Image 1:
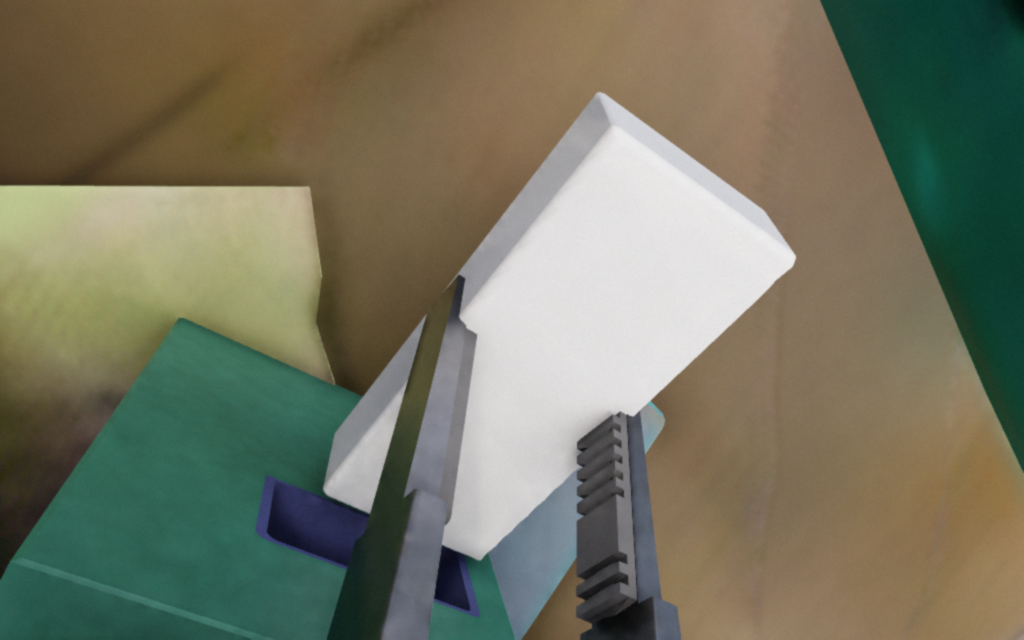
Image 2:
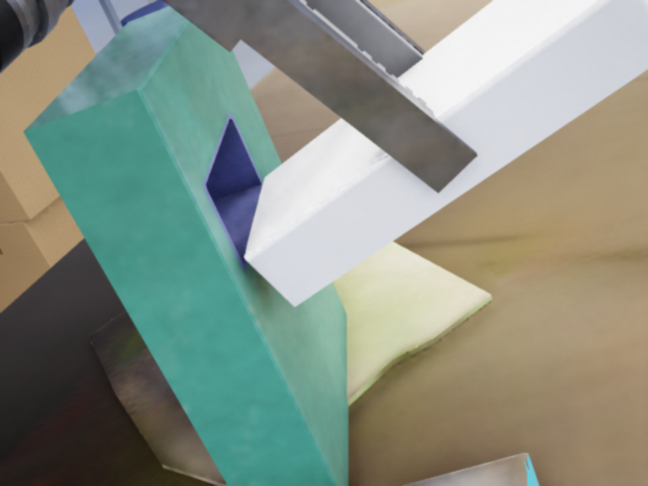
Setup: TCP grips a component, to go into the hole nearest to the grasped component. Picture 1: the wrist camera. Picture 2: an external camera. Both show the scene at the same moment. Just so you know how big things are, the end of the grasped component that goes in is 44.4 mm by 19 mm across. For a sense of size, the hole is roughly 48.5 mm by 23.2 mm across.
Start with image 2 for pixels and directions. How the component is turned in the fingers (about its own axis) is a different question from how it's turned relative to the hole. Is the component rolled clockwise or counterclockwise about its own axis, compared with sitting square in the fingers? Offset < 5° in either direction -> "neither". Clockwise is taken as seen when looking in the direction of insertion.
neither
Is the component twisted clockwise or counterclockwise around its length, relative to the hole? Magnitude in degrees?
counterclockwise, 1.5°
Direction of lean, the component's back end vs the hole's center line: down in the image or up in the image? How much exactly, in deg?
up, 17.1°
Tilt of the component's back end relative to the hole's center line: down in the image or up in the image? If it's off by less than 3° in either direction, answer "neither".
up
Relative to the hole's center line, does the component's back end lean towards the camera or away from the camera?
towards
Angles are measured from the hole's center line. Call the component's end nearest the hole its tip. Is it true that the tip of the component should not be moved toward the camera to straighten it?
No
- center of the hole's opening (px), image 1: [371, 545]
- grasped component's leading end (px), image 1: [405, 501]
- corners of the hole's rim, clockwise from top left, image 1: [275, 480], [456, 552], [471, 612], [265, 536]
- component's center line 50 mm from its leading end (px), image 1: [523, 368]
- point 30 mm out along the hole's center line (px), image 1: [436, 435]
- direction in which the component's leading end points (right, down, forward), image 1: [-0.58, 0.68, 0.44]
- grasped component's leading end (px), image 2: [276, 238]
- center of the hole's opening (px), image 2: [236, 185]
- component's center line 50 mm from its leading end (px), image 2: [425, 129]
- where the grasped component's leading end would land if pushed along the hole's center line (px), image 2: [256, 244]
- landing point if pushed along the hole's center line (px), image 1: [394, 519]
